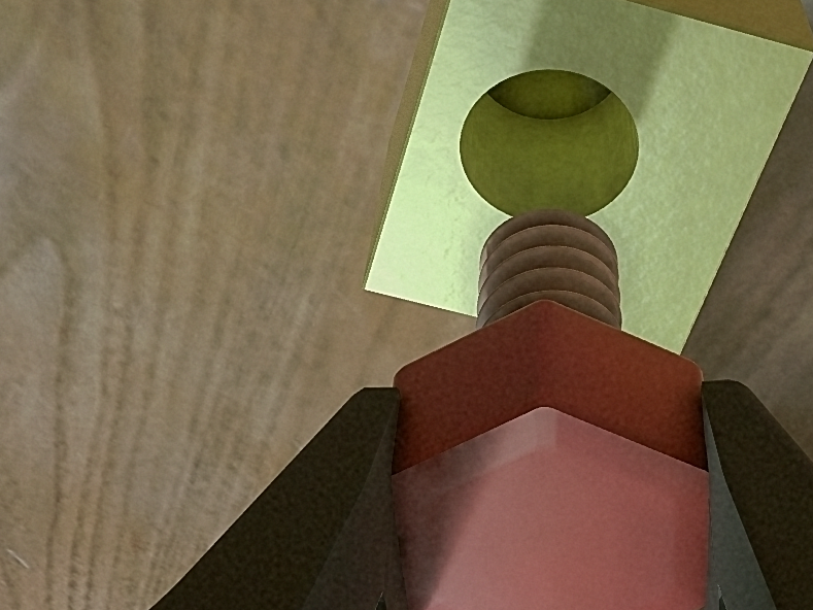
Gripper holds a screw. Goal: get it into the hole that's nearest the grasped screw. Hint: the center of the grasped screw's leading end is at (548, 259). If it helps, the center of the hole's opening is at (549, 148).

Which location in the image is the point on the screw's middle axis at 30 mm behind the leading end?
(550, 511)

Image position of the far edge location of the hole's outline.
(549, 223)

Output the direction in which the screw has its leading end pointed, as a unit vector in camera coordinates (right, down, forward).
[0.02, -0.52, 0.85]

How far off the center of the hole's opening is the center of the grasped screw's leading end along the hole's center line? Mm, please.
9.8 mm

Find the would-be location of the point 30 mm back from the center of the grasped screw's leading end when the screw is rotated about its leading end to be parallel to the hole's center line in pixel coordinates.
(549, 504)

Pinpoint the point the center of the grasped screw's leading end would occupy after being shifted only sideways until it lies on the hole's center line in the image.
(549, 206)

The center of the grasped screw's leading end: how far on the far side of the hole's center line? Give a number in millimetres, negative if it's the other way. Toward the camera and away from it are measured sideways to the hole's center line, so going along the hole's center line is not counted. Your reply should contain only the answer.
5.5

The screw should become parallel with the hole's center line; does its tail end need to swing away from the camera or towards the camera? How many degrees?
Towards, 1°

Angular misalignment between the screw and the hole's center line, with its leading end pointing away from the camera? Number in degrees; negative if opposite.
-1

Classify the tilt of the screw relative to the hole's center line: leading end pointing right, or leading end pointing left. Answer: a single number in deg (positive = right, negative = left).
0
